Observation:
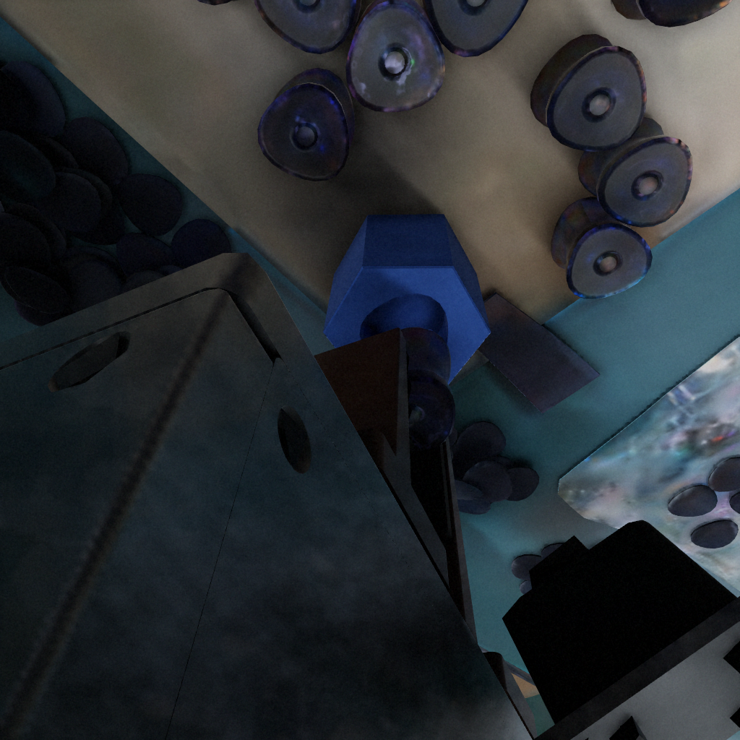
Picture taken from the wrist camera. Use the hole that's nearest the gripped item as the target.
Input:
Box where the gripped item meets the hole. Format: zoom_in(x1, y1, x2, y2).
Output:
zoom_in(350, 240, 510, 400)
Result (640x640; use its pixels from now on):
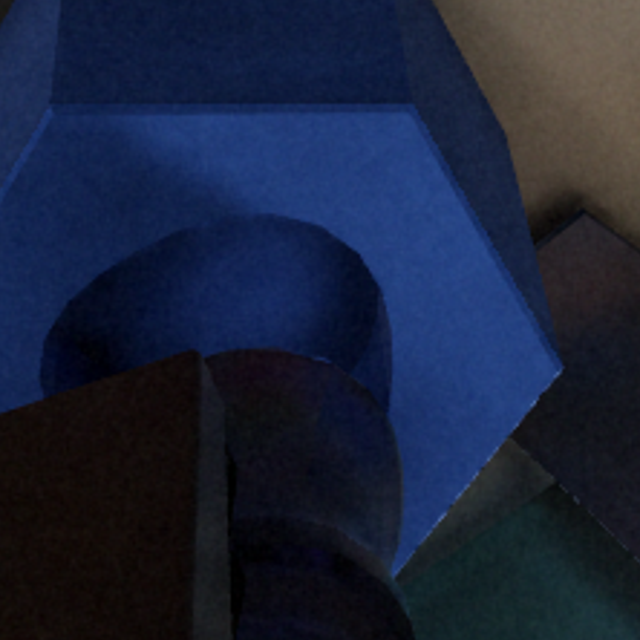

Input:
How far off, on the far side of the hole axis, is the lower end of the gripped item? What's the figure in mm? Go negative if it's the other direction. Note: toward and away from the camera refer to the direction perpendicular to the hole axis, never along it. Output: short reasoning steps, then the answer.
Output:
Leading end at [232, 496], hole at [226, 373]
Gap along the axis ≈ 11.8 mm
Pushed straight in, it lands at [229, 396]
Its miss has a component of 23.6 px away from the camera
Scale that way ≈ 12.05 px/mm
Offset = 23.6 / 12.05 = 2.0 mm
Answer: 2.0
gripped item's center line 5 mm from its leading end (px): [233, 542]
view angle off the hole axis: 33°
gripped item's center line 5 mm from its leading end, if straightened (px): [233, 542]
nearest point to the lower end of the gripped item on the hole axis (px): [229, 471]
